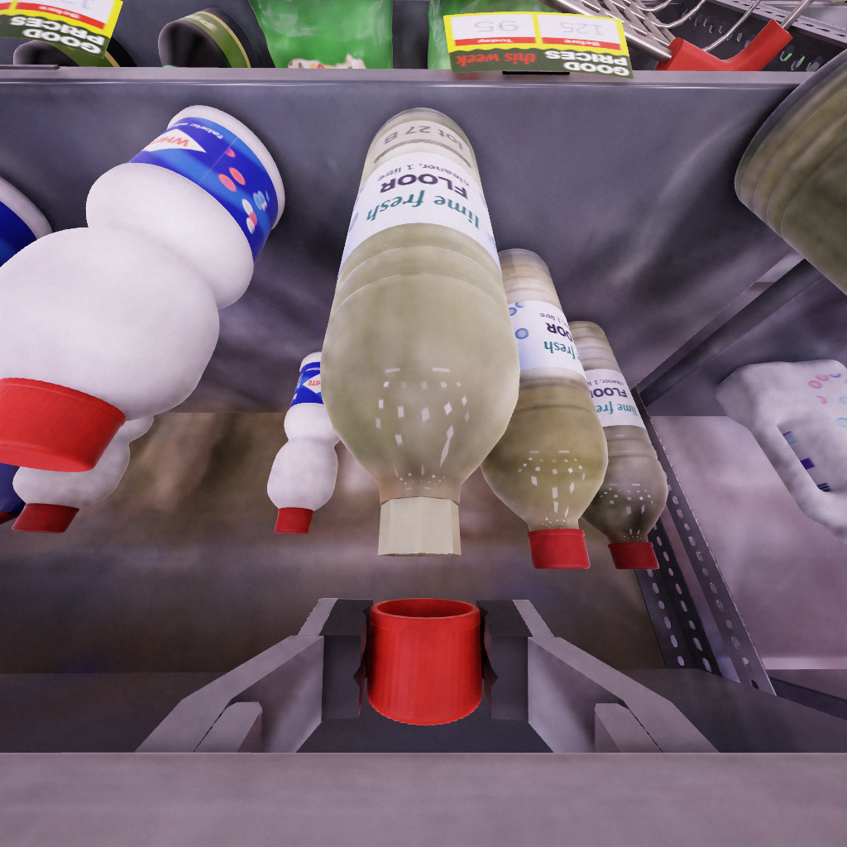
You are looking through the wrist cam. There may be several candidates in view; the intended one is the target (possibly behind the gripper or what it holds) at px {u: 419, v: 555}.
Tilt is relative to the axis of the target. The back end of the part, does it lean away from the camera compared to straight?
Yes
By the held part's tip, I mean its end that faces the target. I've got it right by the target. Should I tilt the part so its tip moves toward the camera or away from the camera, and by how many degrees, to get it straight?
Tip away from the camera, 4°
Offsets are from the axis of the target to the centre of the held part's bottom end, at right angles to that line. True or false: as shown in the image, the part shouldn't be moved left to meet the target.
False
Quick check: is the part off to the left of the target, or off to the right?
It's off to the right.
